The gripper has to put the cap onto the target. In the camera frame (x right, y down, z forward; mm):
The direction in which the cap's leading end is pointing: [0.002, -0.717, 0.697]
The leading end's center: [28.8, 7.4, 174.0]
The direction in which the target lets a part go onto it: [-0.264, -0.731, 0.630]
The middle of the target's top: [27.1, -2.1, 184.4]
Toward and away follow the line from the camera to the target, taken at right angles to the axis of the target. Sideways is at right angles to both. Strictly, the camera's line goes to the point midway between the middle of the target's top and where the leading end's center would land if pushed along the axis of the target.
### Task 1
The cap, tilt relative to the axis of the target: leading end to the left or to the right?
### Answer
right
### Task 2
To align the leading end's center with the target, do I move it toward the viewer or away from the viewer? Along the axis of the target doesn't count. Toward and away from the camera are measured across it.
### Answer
away
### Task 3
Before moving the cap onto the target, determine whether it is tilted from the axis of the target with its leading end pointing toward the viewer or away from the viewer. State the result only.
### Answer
away
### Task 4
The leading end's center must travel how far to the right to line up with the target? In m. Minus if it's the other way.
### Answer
0.0013
